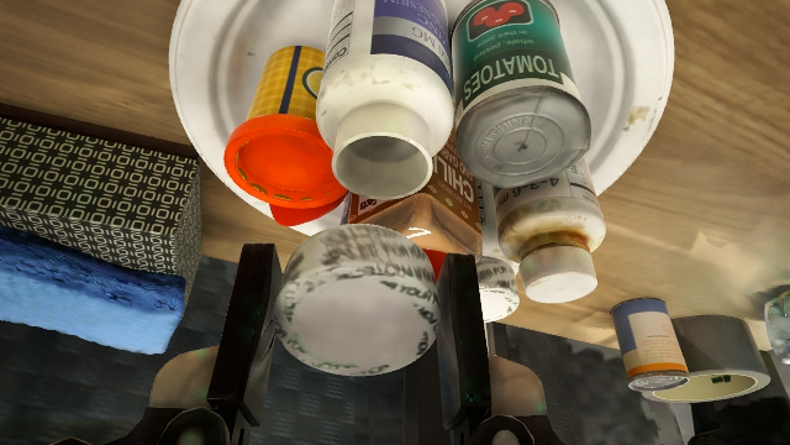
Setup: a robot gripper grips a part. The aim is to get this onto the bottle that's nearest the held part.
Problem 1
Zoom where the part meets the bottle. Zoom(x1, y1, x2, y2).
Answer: zoom(190, 0, 530, 340)
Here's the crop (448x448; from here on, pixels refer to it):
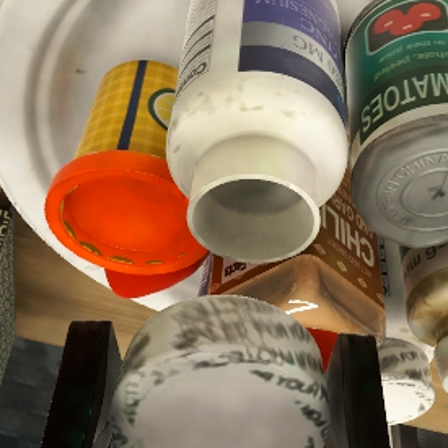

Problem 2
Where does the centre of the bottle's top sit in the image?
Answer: (253, 223)

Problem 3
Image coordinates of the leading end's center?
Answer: (225, 366)

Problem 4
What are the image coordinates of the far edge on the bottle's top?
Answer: (250, 264)

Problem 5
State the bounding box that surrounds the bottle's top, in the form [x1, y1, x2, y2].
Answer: [186, 174, 320, 264]

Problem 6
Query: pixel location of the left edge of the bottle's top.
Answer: (185, 218)

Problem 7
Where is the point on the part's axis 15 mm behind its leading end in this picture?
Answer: (221, 423)

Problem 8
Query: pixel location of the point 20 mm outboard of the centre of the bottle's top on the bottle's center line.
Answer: (250, 293)

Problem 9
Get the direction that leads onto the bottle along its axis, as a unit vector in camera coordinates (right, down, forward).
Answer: [0.02, -0.82, 0.57]

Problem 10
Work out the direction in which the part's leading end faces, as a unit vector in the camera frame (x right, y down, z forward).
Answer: [-0.02, -0.59, 0.81]

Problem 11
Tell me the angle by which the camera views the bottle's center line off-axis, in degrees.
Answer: 49°

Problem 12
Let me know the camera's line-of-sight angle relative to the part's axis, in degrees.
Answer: 43°

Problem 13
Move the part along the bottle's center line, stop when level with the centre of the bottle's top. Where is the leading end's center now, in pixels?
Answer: (235, 222)

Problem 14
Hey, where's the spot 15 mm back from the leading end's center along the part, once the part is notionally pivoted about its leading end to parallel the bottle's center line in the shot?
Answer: (220, 438)

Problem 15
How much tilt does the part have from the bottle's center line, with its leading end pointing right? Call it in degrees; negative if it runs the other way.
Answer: -1

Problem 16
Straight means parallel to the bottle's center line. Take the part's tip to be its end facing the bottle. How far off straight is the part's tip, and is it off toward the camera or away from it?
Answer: 19°, away from the camera
